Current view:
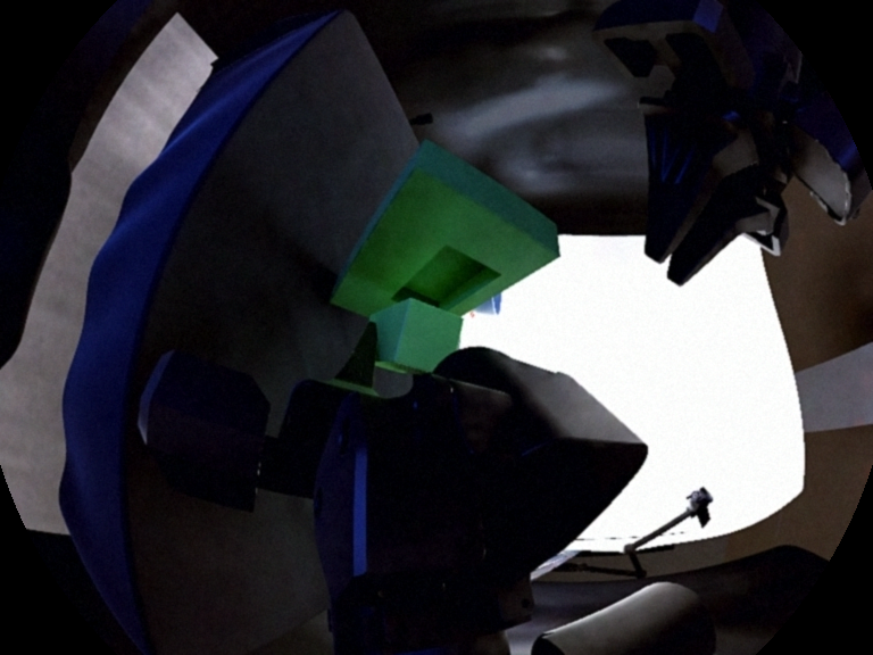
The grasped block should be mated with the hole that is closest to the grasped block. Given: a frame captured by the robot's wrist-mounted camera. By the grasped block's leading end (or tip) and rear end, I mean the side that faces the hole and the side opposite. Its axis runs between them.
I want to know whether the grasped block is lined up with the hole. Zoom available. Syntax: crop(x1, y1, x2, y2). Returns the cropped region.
crop(310, 170, 550, 410)
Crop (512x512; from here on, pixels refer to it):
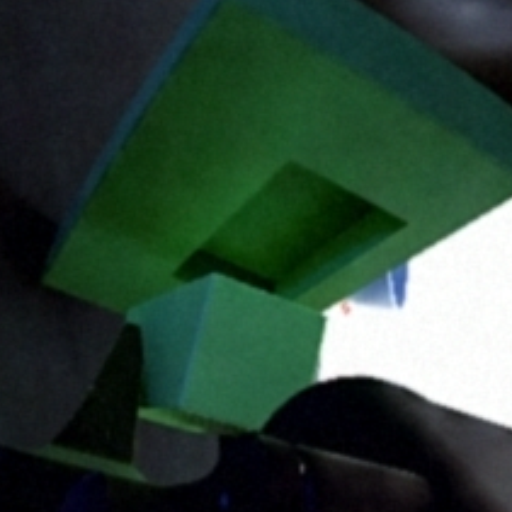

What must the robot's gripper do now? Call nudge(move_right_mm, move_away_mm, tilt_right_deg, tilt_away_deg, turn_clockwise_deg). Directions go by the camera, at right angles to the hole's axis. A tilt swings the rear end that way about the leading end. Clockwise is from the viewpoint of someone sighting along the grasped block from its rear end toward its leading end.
nudge(12.8, 0.4, 4, -14, -1)
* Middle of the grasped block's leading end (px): (215, 311)
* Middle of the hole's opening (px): (277, 251)
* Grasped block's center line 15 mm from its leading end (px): (200, 369)
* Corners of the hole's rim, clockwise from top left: (170, 275), (290, 159), (409, 223), (269, 316)
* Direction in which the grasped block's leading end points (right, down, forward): [0.23, -0.95, 0.22]
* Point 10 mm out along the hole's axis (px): (272, 283)
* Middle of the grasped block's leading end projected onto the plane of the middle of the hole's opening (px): (230, 241)
